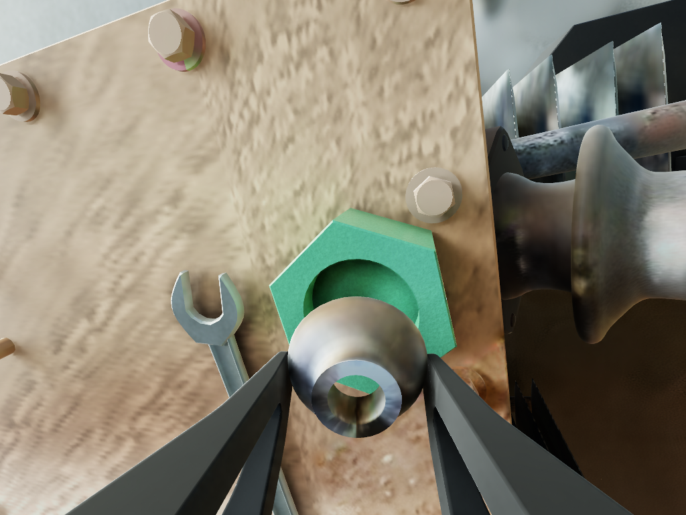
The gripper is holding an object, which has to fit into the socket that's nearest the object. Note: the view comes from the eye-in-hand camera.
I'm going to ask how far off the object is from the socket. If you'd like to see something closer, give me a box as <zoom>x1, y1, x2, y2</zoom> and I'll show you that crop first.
<zoom>240, 170, 490, 420</zoom>
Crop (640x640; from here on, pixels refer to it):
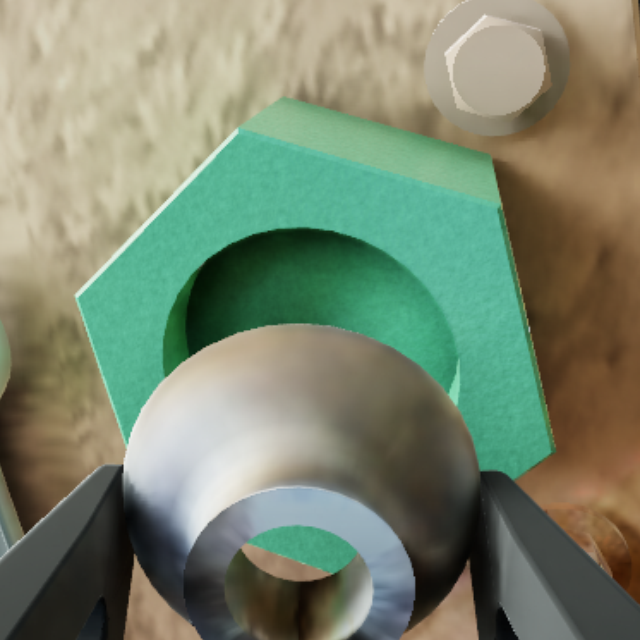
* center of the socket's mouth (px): [305, 372]
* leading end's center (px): [300, 479]
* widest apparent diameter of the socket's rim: 302 px
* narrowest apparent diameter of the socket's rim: 270 px
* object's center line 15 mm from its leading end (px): [298, 556]
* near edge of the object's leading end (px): [351, 326]
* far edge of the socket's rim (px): [264, 494]
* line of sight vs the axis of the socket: 27 degrees
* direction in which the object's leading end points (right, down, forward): [0.05, -0.26, 0.96]
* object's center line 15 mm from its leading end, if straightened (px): [276, 556]
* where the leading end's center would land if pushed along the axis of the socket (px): [326, 392]

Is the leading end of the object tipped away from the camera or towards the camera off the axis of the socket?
away

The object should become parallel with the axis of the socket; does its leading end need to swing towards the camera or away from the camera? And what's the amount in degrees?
3 degrees towards

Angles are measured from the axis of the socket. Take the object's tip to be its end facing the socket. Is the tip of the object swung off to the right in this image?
No.

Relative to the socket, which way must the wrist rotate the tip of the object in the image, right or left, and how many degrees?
Right, 9 degrees

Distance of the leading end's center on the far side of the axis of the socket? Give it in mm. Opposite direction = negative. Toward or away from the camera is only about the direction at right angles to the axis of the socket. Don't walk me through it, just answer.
2.0
